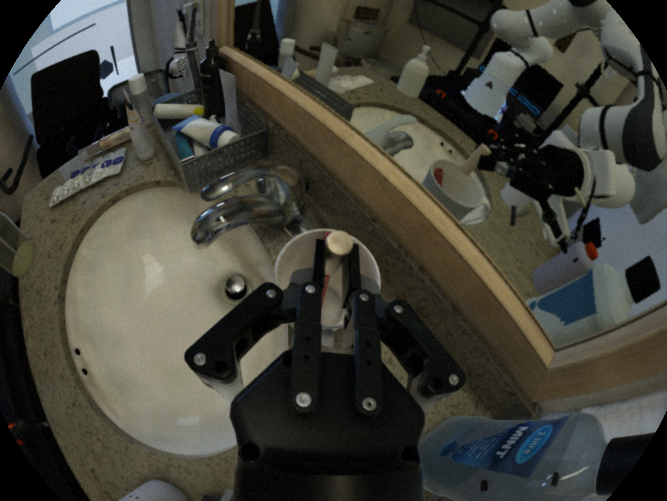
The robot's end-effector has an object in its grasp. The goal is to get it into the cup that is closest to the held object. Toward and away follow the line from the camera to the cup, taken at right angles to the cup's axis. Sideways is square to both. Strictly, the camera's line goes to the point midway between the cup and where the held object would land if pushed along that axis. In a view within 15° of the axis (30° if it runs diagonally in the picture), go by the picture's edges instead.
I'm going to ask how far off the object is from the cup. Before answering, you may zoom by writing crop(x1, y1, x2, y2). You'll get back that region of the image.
crop(220, 190, 400, 370)
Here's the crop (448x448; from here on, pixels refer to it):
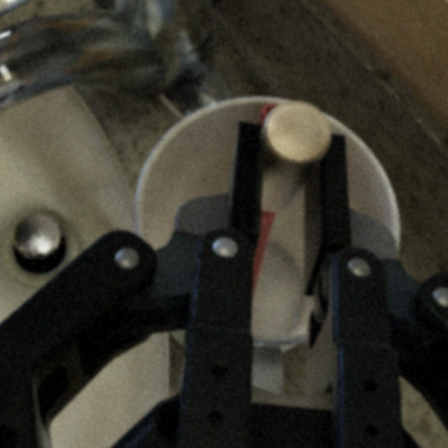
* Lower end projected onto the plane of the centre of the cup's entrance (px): (261,208)
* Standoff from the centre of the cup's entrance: 1.75 cm
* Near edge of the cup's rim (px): (220,325)
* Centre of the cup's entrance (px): (272,210)
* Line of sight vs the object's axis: 18°
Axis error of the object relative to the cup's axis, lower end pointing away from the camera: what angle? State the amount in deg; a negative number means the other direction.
10
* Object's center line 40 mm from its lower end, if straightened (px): (299,121)
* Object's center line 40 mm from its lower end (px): (291,142)
